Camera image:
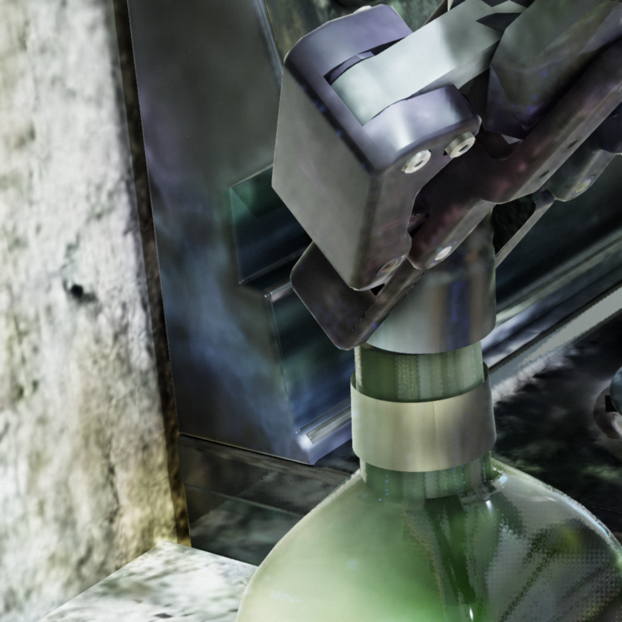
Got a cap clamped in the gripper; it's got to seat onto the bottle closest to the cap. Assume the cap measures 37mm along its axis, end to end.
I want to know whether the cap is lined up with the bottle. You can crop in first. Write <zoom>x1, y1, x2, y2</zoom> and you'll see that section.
<zoom>300, 240, 580, 520</zoom>
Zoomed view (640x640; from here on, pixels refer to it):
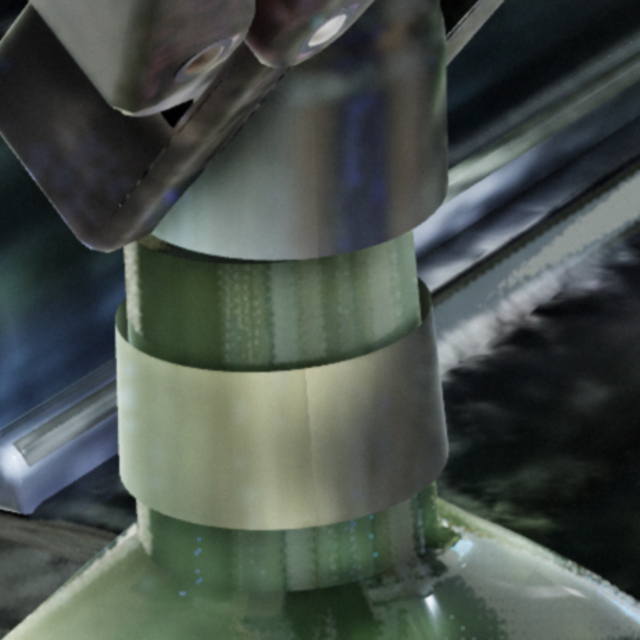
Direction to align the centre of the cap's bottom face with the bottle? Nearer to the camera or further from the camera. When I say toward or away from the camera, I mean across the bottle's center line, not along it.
Further
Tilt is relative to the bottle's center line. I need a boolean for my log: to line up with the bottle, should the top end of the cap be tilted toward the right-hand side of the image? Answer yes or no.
no
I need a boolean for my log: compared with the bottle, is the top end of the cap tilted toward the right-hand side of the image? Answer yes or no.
yes
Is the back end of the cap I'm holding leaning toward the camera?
Yes.
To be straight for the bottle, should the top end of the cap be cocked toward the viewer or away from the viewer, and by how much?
Away from the viewer, 5°
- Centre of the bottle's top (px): (265, 208)
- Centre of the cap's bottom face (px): (283, 186)
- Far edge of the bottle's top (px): (262, 157)
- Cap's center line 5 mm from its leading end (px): (282, 138)
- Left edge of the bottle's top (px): (120, 218)
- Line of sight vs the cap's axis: 64 degrees
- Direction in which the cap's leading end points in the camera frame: [0.06, 0.90, 0.43]
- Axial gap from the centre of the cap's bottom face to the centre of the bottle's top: 4.0 mm
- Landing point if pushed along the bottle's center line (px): (286, 225)
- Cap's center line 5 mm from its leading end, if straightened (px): (280, 136)
